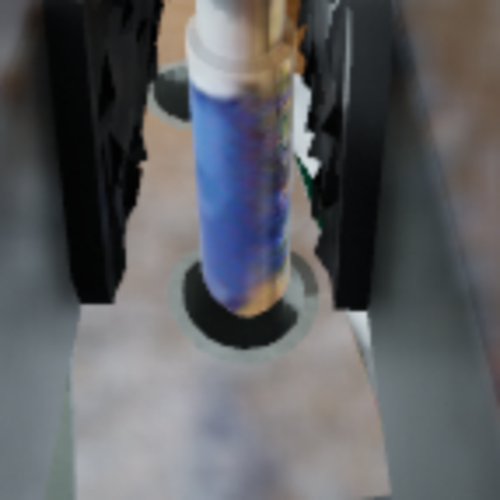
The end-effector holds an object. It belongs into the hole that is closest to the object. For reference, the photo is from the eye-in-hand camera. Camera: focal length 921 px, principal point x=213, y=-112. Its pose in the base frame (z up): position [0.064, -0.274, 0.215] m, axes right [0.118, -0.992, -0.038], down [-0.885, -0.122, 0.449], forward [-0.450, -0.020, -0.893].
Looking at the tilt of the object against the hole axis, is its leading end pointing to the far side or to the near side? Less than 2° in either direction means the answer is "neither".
far side

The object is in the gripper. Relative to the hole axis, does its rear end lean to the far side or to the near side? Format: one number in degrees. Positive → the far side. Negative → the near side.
-5

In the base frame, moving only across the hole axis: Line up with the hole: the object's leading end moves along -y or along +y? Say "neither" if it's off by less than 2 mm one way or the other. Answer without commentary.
neither

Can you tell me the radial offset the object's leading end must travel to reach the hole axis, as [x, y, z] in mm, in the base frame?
[-0.1, 0.5, -3.5]

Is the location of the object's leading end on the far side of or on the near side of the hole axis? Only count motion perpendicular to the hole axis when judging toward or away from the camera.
near side

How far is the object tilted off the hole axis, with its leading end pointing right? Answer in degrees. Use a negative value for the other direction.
0

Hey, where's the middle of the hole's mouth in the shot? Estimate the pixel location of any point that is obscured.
x=242, y=292

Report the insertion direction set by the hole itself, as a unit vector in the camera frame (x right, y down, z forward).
[0.02, 0.89, 0.45]

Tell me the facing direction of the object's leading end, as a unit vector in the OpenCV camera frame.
[0.03, 0.85, 0.52]

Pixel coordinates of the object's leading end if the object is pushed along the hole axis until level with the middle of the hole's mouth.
x=245, y=313

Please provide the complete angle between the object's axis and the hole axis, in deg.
5
